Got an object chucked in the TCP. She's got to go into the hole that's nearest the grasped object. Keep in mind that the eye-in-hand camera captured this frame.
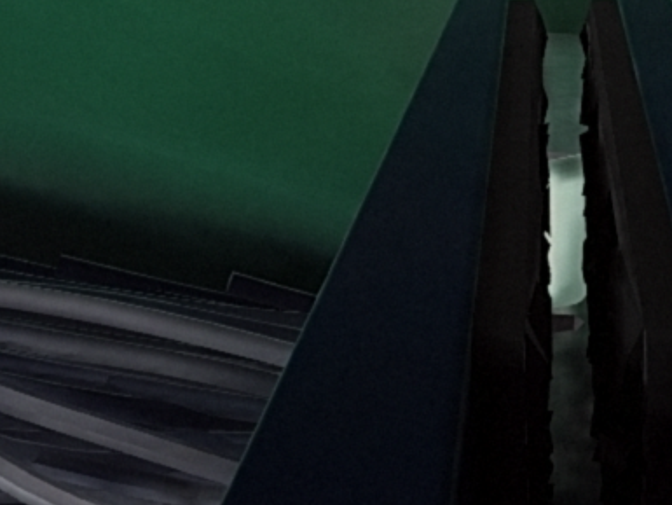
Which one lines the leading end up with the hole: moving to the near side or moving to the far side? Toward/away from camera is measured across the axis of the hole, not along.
Near side
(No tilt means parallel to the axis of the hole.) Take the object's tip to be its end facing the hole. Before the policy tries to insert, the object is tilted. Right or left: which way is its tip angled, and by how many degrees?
Right, 3 degrees
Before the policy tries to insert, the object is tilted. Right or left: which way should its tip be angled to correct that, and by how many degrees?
Left, 3 degrees
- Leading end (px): (562, 310)
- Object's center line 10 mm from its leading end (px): (563, 203)
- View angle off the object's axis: 62 degrees
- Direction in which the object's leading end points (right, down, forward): [0.00, 0.95, 0.32]
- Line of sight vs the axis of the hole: 61 degrees
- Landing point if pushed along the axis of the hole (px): (562, 311)
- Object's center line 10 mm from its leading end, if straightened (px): (570, 203)
